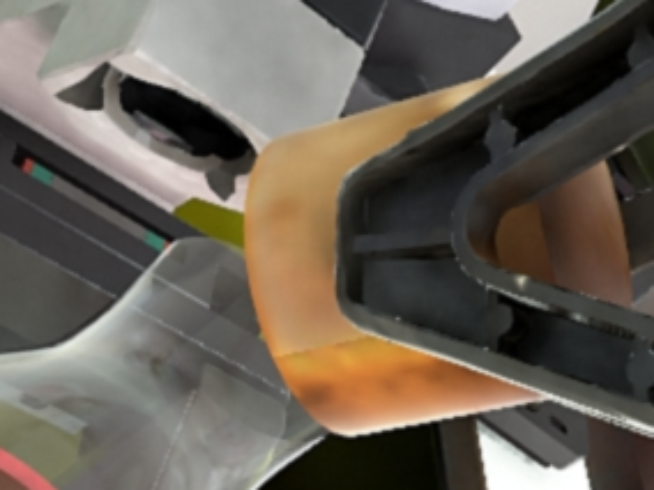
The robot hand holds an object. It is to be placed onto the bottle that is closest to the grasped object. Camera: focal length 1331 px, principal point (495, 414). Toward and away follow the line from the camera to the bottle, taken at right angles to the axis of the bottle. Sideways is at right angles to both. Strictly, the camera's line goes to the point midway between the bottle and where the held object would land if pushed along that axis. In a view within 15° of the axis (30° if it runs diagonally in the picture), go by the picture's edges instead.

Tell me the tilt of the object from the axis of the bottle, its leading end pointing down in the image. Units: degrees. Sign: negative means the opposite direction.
-24
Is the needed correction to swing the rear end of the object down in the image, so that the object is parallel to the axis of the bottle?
no
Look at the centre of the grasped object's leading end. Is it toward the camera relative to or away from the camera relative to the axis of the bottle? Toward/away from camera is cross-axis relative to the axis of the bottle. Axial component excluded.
away
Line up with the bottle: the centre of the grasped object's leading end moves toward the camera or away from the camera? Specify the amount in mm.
toward, 2 mm
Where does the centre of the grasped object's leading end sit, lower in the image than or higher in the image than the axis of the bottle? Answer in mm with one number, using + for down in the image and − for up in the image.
1
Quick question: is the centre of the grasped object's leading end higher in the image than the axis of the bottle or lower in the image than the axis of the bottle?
lower
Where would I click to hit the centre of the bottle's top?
(254, 336)
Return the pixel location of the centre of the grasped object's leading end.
(328, 285)
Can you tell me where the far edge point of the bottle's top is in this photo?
(303, 295)
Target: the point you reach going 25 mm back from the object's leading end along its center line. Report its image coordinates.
(551, 233)
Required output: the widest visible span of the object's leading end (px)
307 px
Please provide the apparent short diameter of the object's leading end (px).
138 px
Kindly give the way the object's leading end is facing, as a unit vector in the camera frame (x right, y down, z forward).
[-0.92, 0.17, 0.35]
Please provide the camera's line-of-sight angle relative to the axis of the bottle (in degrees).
56°
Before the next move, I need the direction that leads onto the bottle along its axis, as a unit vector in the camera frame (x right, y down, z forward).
[-0.71, 0.52, 0.47]
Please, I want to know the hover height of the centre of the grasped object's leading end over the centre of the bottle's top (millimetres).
10 mm
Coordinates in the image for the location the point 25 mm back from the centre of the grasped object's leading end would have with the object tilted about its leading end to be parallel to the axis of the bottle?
(499, 138)
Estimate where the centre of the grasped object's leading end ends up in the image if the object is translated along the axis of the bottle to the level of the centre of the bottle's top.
(268, 337)
